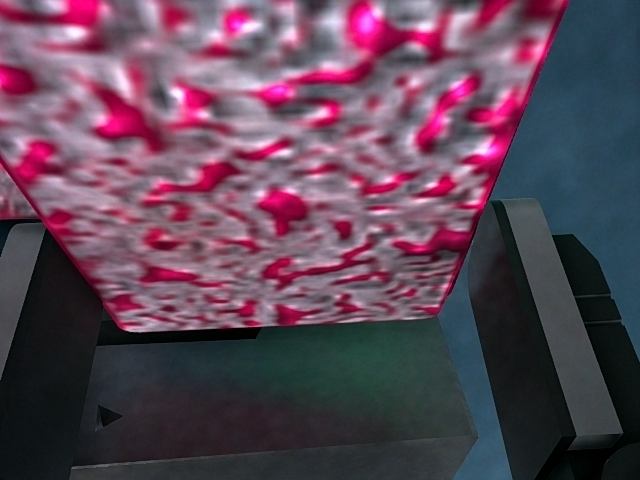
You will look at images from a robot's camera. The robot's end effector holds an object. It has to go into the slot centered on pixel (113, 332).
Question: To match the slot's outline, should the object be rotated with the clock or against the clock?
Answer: against

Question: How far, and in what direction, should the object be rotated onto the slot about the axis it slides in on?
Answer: 5 degrees counterclockwise

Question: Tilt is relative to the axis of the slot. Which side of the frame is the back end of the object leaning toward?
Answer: Left

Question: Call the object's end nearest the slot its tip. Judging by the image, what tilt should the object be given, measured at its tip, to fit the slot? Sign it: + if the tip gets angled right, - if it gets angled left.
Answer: -10°

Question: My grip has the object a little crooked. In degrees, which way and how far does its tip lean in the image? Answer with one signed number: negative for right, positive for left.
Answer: -10°

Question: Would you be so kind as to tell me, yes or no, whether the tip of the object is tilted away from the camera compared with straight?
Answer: Yes

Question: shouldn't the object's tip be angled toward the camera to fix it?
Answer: yes

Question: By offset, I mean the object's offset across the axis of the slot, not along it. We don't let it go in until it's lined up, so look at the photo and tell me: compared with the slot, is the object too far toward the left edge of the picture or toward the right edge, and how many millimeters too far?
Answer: Toward the right edge, 34.1 mm

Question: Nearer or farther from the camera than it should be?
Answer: nearer
